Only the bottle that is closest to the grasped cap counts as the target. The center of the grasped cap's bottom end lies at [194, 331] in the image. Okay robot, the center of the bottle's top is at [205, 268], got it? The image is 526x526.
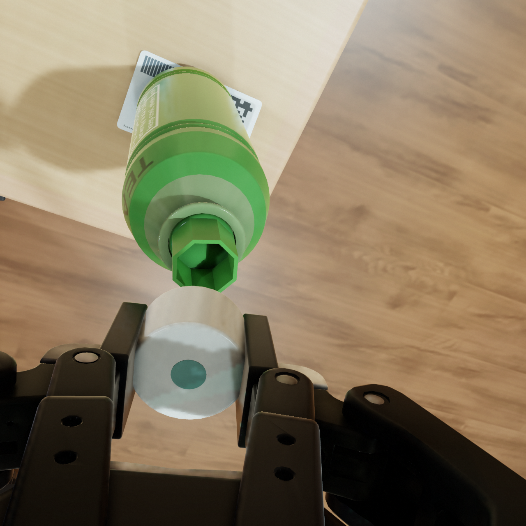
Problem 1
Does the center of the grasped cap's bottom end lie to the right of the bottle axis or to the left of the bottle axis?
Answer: Left

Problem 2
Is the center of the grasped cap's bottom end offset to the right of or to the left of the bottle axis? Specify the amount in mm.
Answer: Left, 5.5 mm

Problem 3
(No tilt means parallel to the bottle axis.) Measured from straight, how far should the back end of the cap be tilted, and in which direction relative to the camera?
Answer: 5°, away from the camera

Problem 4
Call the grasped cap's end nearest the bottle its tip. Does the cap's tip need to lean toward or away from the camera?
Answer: It needs to lean toward the camera.

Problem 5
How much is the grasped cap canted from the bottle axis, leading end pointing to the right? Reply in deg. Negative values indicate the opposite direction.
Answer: 6

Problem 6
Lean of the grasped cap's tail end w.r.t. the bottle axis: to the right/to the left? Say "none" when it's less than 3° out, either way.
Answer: Left

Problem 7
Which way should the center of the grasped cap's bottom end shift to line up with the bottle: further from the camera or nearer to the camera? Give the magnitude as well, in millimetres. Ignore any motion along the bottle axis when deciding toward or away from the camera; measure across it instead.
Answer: Further, 4.0 mm

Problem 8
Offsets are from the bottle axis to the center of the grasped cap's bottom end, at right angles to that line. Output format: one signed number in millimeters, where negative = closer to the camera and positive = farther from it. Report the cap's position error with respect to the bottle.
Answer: -4.0

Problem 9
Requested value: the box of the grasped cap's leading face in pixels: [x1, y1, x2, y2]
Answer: [141, 284, 246, 374]

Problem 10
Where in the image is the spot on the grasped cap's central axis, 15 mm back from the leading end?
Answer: [190, 361]

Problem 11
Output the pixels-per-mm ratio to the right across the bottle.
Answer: 2.8

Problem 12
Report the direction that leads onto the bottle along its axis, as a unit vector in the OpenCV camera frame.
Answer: [-0.15, -0.50, 0.85]

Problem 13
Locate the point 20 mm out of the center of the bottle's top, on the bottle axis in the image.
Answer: [209, 300]

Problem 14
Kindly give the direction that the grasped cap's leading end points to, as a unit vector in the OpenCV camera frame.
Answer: [-0.05, -0.42, 0.91]

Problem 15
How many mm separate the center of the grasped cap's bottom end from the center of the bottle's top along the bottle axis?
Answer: 41.0 mm

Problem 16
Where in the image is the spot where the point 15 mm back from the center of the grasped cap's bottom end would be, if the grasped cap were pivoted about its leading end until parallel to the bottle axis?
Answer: [196, 365]

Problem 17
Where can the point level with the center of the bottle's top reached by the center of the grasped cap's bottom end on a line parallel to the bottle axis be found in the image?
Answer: [188, 260]
